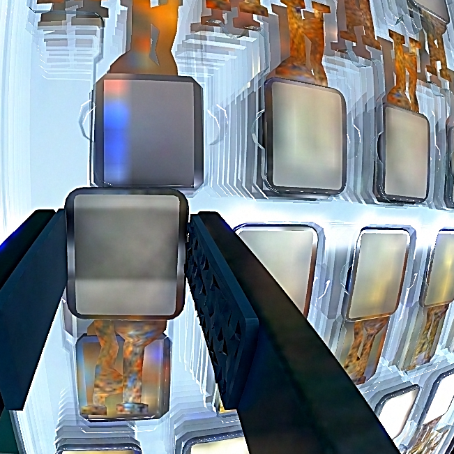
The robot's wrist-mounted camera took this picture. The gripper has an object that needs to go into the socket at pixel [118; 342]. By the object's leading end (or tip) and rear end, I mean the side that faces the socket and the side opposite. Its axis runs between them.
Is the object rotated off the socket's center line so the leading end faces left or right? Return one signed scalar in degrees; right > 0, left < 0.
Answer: 4
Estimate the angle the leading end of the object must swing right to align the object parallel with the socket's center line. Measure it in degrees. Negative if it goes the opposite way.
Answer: -4
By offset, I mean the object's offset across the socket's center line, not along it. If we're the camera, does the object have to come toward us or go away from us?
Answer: away from us
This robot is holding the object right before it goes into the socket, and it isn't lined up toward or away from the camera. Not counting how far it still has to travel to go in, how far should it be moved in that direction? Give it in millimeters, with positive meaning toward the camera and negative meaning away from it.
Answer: -28.7 mm
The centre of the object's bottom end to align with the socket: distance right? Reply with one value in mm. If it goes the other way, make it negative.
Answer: -6.0
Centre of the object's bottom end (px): (126, 255)
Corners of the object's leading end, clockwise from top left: (65, 187), (188, 188), (182, 318), (68, 316)
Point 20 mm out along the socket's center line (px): (121, 376)
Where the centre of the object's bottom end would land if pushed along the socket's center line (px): (125, 252)
